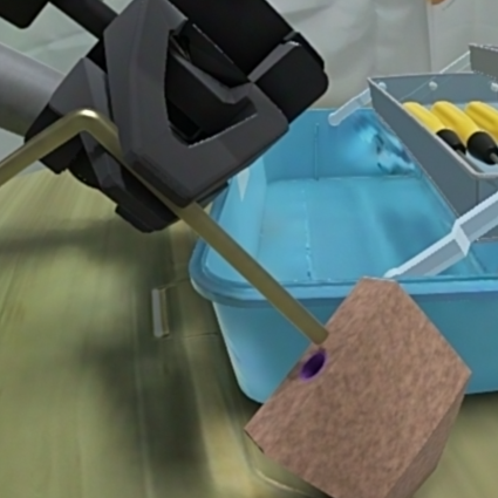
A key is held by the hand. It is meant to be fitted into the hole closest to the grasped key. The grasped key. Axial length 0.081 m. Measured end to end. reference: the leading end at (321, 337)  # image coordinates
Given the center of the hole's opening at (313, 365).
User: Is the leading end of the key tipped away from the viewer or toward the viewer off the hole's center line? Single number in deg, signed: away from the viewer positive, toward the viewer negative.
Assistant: 1

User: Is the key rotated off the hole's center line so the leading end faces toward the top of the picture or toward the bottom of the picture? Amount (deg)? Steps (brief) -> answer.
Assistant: Leading end at (321, 337)
50 mm back along its center line: (159, 186)
If it were straight, that would be at (157, 187)
The difference has a component of 1.9 px toward the top of the picture
At about 5.0 px/mm, that's 1.9 / 5.0 = 0.4 mm
Its rear end leans asin(0.4 / 50) = 0° that way
=> 0°
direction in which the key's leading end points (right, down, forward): [0.69, 0.64, 0.33]
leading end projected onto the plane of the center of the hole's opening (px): (331, 346)
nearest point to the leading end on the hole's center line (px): (303, 357)
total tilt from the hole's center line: 1°
